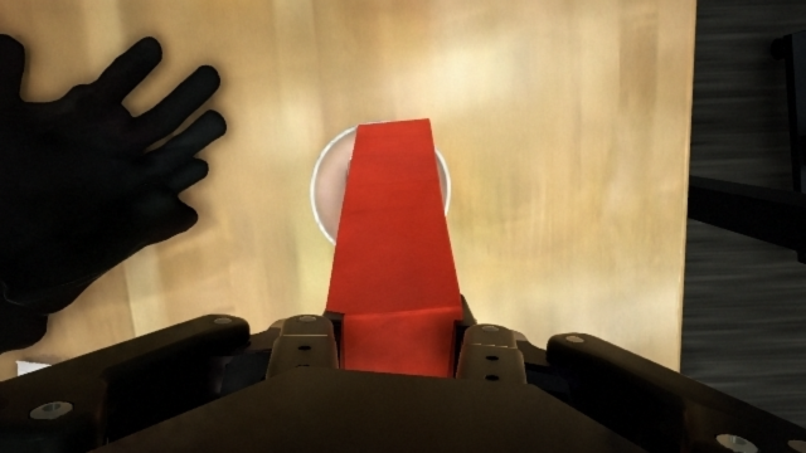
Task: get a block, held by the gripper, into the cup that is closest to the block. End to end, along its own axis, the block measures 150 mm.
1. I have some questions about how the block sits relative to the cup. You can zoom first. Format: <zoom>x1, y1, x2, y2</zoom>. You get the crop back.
<zoom>200, 0, 560, 360</zoom>
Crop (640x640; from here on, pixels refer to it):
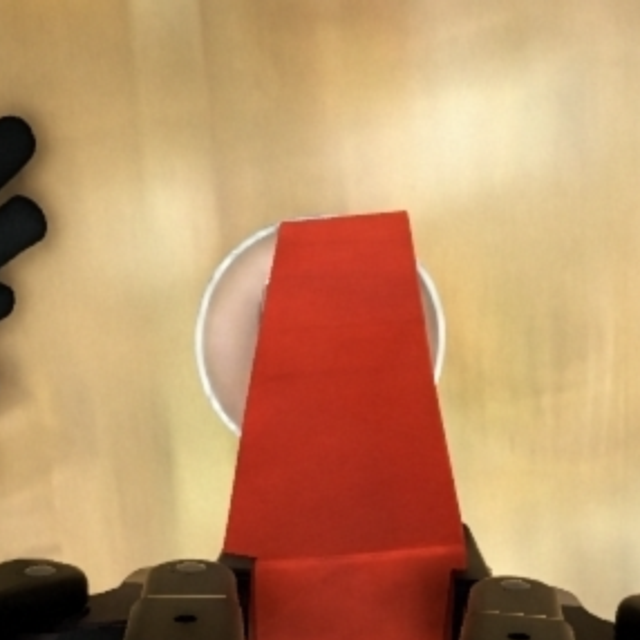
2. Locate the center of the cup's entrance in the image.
(320, 344)
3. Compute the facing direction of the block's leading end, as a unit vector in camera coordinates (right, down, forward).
[-0.02, -0.51, 0.86]
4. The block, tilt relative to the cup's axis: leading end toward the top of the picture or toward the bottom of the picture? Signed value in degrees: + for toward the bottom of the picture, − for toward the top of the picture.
-20
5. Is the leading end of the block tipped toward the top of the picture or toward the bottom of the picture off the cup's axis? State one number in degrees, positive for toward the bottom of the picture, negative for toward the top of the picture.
-20
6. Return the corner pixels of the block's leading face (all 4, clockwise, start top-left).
(279, 221), (408, 209), (415, 321), (295, 332)
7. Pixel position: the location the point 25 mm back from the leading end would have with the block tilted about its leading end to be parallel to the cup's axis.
(349, 277)
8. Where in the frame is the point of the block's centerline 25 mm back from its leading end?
(350, 308)
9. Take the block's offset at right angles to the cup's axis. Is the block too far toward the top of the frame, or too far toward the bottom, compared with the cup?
Too far toward the top
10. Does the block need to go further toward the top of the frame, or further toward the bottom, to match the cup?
Further toward the bottom
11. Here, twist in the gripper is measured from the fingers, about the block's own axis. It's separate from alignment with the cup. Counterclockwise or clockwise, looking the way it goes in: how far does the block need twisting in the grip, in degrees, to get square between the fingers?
clockwise, 8 degrees
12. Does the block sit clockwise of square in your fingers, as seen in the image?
No
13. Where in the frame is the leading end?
(349, 272)
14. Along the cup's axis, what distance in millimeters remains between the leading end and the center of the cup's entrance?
Hard to tell when looking along the axis: probably 0 to 27 mm. A side view would settle it.
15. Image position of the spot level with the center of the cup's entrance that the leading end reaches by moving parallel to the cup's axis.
(349, 271)
